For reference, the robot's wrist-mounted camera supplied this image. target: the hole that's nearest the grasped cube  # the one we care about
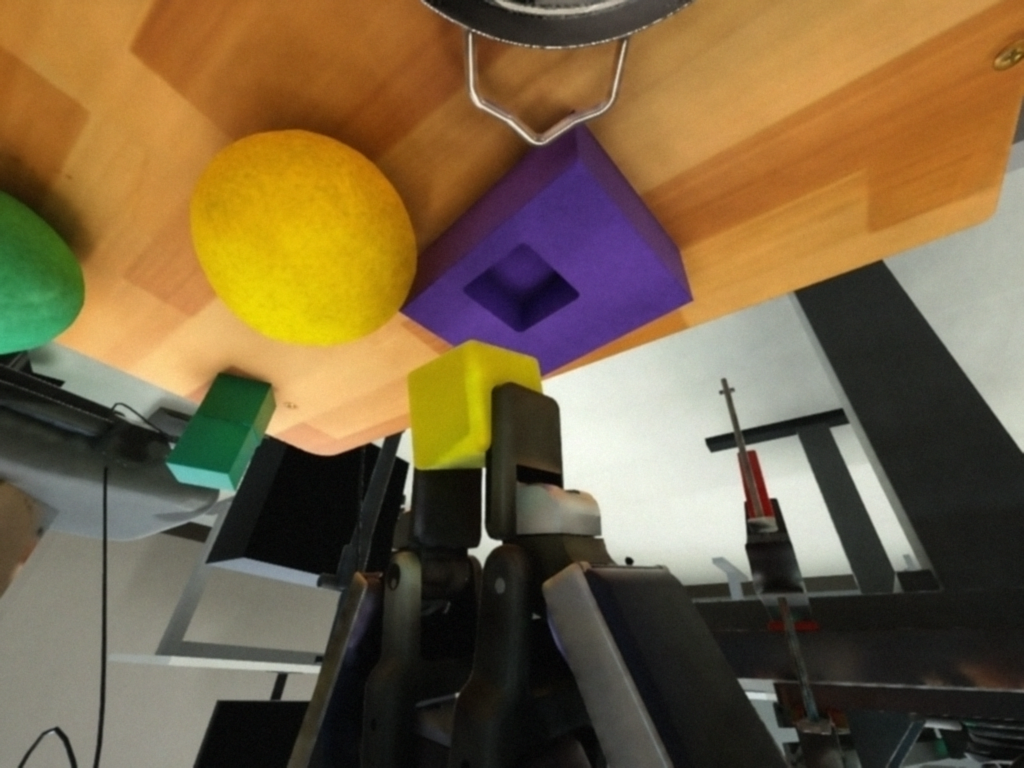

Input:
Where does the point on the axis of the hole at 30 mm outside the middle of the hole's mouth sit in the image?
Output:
(517, 359)
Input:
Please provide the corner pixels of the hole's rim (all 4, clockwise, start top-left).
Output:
(460, 290), (523, 240), (582, 295), (519, 334)
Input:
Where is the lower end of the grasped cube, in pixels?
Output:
(472, 364)
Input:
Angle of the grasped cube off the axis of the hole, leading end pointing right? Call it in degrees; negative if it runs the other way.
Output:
-12
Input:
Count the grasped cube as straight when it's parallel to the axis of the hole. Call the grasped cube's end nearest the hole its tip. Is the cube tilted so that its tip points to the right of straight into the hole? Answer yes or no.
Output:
no
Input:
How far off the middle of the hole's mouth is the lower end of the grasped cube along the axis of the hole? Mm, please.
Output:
34.0 mm
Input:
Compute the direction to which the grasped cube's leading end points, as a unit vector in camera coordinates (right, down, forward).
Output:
[-0.14, -0.95, 0.29]
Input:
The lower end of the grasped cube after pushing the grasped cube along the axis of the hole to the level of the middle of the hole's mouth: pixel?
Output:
(482, 286)
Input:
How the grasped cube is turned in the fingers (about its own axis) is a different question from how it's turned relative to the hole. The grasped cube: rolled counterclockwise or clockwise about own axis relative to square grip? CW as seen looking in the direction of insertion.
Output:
clockwise
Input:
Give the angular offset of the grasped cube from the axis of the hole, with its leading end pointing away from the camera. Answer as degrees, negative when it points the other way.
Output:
-17
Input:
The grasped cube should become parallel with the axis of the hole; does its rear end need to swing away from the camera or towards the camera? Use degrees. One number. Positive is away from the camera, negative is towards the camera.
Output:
-17
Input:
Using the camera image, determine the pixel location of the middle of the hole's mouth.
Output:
(521, 292)
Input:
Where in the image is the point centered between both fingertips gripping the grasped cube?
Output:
(488, 410)
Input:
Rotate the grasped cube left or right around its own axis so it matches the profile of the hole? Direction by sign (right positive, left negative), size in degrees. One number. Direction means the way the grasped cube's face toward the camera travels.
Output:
-2
